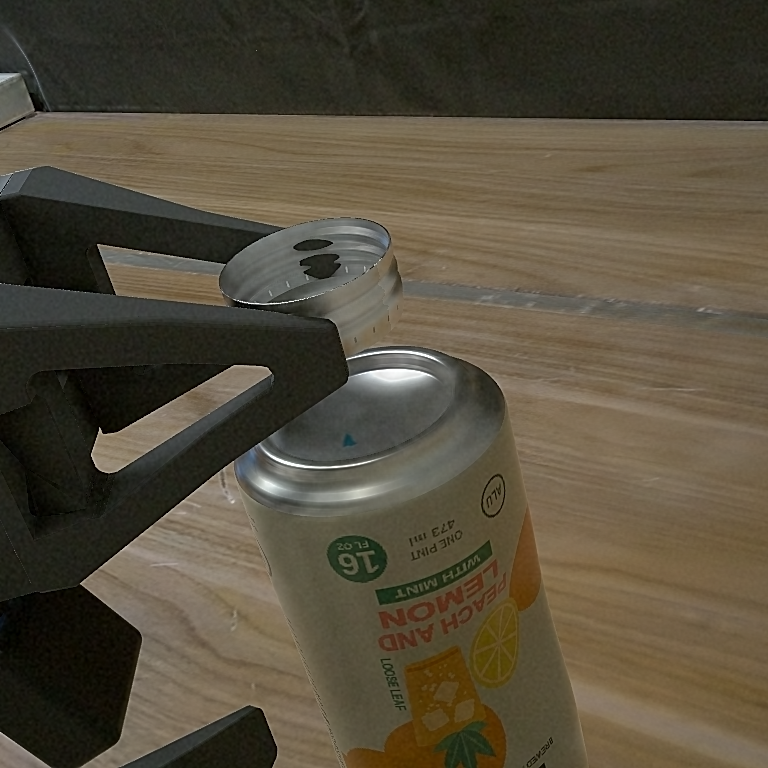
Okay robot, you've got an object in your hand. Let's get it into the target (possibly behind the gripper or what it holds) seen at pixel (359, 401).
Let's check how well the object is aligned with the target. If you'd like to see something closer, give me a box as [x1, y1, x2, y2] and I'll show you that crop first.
[160, 140, 580, 560]
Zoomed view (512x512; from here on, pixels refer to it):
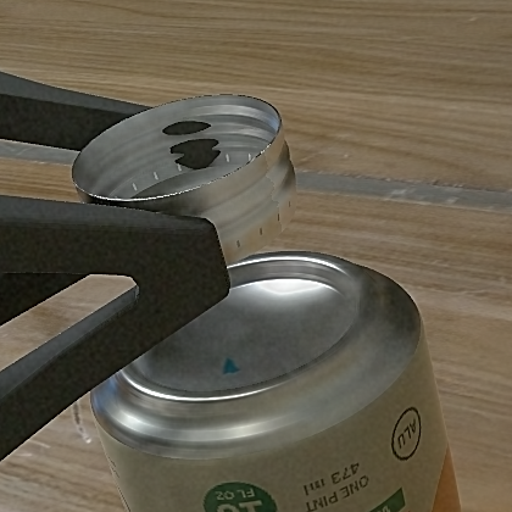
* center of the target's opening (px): (243,319)
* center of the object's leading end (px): (200,225)
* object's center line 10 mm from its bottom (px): (185,178)
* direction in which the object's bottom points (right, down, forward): [0.23, 0.83, 0.51]
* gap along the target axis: 21.8 mm
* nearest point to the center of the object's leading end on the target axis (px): (214,220)
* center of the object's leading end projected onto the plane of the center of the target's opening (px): (229,324)
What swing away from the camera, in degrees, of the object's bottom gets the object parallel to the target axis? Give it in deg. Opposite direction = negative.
-1
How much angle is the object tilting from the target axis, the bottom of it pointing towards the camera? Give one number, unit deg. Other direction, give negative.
-1
